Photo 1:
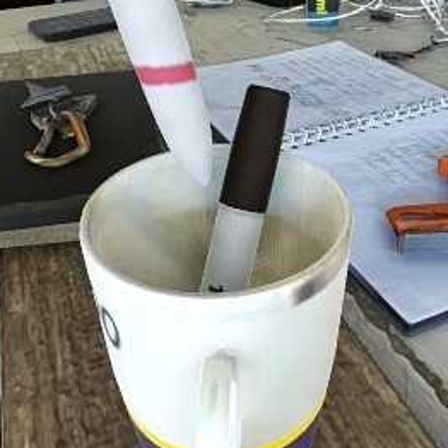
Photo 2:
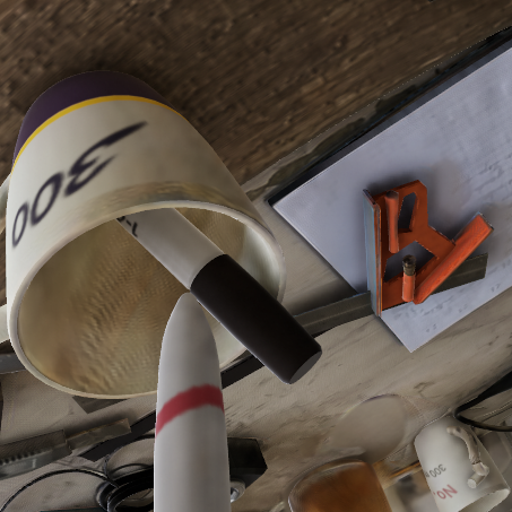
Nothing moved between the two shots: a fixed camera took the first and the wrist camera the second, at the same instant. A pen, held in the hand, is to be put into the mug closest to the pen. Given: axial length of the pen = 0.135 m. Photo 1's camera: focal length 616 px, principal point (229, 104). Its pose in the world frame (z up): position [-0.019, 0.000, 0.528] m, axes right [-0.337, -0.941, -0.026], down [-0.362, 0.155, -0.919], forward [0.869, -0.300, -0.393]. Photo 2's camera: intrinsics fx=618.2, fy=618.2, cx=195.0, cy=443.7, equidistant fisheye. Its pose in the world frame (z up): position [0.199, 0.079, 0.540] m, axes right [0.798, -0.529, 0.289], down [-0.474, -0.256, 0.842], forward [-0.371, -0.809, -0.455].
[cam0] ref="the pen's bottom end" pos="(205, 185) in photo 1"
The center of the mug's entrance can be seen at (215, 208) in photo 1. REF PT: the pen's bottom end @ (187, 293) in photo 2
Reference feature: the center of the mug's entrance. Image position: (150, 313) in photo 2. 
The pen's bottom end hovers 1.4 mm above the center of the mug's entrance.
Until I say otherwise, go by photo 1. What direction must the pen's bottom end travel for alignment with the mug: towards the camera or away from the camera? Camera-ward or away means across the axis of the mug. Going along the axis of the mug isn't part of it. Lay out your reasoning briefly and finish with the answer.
Photo 1: leading end at (205, 185), mug at (215, 208)
Photo 2: leading end at (187, 293), mug at (150, 313)
Let g be the gap along the axis, d the offset away from photo 1's camera, and s the offset to the right in photo 1
s ≈ -2.9 mm
In photo 1 it looks 7.9 mm out along the axis: 0.84 g + 0.54 d = 7.9
In photo 2 it looks 11.9 mm across the axis (right is positive): 0.99 d + 0.14 s = 11.9
Solving: g = 1.4 mm, d = 12.4 mm
Answer: towards
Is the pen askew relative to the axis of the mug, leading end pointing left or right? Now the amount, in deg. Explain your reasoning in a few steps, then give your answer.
Leading end at (205, 185)
50 mm back along its center line: (162, 61)
If it were straight, that would be at (198, 41)
The difference has a component of 36.1 px left
At about 3.4 px/mm, that's 36.1 / 3.4 = 10.6 mm
Its rear end leans asin(10.6 / 50) = 12° that way, so its leading end points right
Answer: right, 12°
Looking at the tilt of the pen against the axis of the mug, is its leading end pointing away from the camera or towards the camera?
away
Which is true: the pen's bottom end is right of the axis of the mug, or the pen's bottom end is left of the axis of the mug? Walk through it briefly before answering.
Leading end at (205, 185), mug at (215, 208)
Gap along the axis ≈ 1.4 mm
Pushed straight in, it lands at (205, 188)
Its miss has a component of 9.0 px left
Scale that way ≈ 3.07 px/mm
Offset = 9.0 / 3.07 = 2.9 mm
Answer: left
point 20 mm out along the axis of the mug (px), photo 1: (213, 152)
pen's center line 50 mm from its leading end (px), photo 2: (190, 429)
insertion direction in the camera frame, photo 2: [-0.29, -0.84, 0.46]
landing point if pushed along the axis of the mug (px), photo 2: (186, 290)
